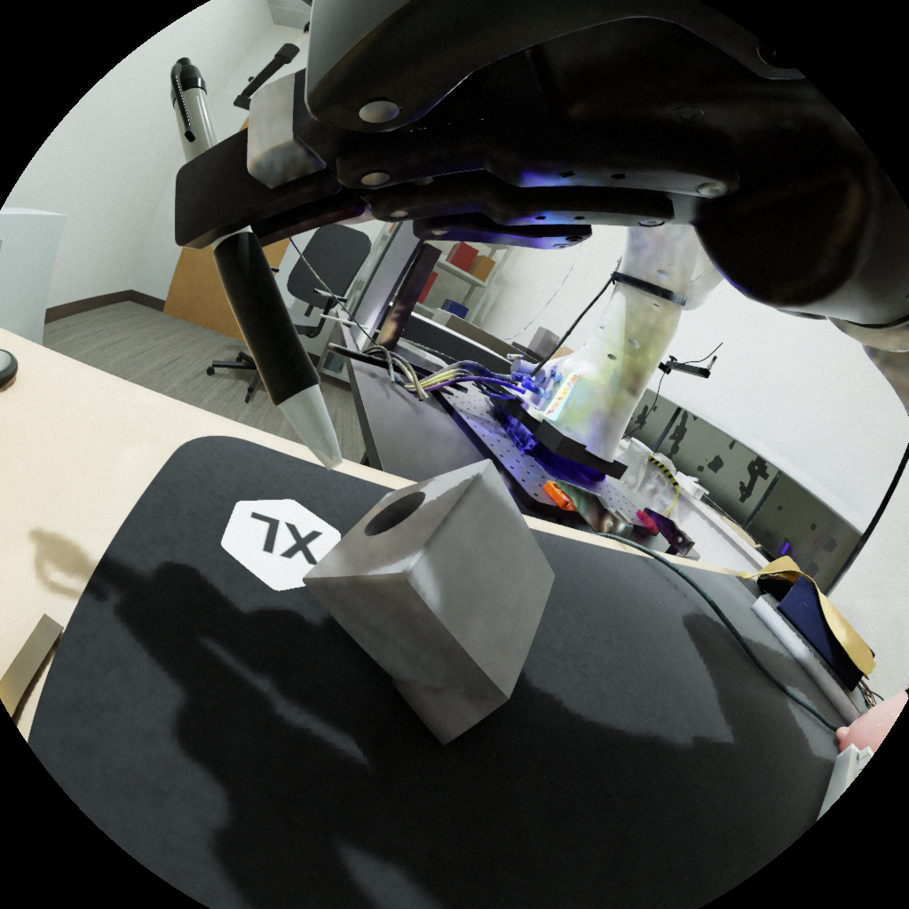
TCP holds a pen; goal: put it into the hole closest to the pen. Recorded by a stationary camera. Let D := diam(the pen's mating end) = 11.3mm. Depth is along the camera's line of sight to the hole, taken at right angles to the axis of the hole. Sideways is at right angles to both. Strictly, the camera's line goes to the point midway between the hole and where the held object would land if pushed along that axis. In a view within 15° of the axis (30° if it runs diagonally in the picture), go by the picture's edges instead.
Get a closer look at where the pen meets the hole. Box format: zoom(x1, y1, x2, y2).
zoom(210, 300, 510, 600)
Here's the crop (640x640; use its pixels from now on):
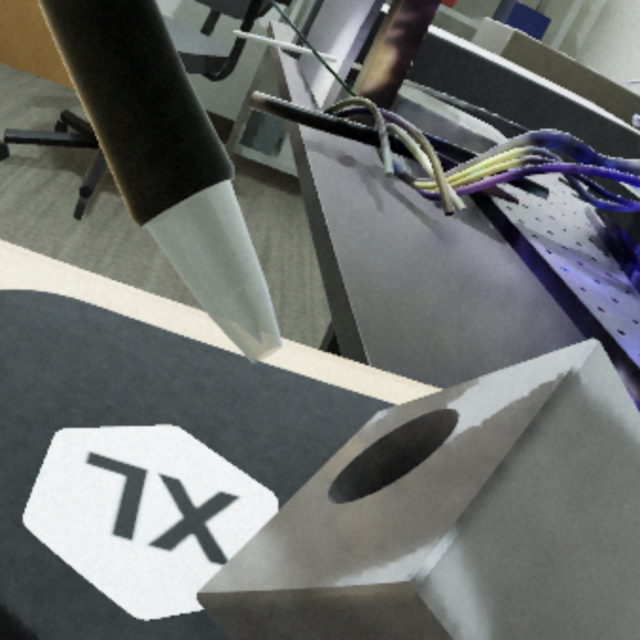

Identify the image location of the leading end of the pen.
(267, 354)

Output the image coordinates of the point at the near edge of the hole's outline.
(408, 472)

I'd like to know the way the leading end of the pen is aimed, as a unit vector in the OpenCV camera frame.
[0.42, 0.87, 0.26]

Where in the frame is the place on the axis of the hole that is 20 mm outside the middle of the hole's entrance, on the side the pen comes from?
(287, 295)

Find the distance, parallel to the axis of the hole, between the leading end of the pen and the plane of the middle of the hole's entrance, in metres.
0.0162 m

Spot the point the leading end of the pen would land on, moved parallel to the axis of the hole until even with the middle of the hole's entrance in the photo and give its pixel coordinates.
(355, 483)

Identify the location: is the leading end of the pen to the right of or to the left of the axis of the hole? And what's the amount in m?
Left, 0.0050 m

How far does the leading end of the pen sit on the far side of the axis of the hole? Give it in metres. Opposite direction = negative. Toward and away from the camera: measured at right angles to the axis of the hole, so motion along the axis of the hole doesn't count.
-0.0011

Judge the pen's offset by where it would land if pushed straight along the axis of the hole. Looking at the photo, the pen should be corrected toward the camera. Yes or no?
No

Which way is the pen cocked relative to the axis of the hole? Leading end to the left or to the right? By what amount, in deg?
Left, 4°

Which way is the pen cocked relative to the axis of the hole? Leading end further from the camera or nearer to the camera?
Further
